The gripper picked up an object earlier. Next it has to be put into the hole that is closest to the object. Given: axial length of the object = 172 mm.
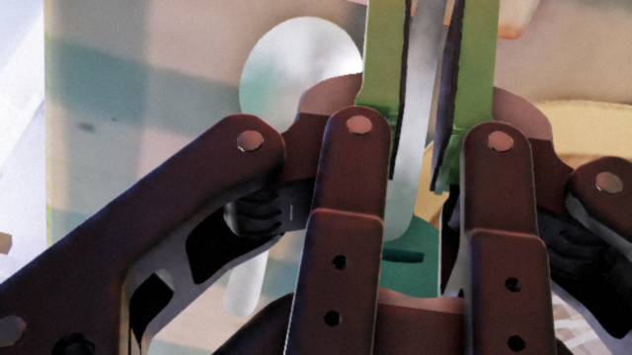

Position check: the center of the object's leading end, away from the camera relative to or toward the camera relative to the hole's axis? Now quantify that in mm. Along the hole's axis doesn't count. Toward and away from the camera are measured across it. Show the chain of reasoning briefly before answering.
Leading end at (380, 239), hole at (393, 255)
Gap along the axis ≈ 1.1 mm
Pushed straight in, it lands at (380, 242)
Its miss has a component of 10.1 px away from the camera
Scale that way ≈ 2.46 px/mm
Offset = 10.1 / 2.46 = 4.1 mm
Answer: away, 4.1 mm
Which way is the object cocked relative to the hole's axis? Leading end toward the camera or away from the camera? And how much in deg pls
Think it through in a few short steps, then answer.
Leading end at (380, 239)
50 mm back along its center line: (403, 132)
If it were straight, that would be at (405, 121)
The difference has a component of 10.1 px toward the camera
At about 2.5 px/mm, that's 10.1 / 2.5 = 4.0 mm
Its tail end leans asin(4.0 / 50) = 5° that way, so its leading end points away from the camera
Answer: away, 5 degrees
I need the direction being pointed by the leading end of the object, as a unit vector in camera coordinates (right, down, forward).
[-0.05, 0.63, 0.77]
